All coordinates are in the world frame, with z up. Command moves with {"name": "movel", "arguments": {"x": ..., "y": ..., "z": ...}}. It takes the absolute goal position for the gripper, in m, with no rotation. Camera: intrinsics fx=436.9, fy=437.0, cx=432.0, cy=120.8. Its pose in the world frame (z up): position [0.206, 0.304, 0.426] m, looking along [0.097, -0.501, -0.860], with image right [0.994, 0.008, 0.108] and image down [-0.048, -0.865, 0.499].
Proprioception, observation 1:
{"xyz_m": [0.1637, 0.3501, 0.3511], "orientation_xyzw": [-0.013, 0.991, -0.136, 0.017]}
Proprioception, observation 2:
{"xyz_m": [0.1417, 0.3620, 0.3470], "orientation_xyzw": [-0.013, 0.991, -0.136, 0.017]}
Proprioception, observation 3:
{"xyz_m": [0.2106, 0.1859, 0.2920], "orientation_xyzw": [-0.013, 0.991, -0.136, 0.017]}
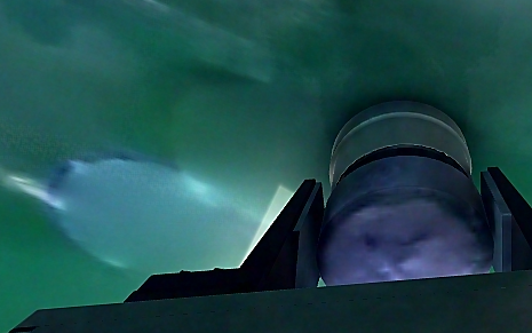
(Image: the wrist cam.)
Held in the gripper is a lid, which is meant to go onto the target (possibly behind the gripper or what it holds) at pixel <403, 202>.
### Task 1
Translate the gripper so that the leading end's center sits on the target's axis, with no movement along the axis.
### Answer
{"name": "movel", "arguments": {"x": 0.2106, "y": 0.1885, "z": 0.2920}}
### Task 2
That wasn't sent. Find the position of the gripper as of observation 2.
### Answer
[0.1417, 0.3620, 0.3470]
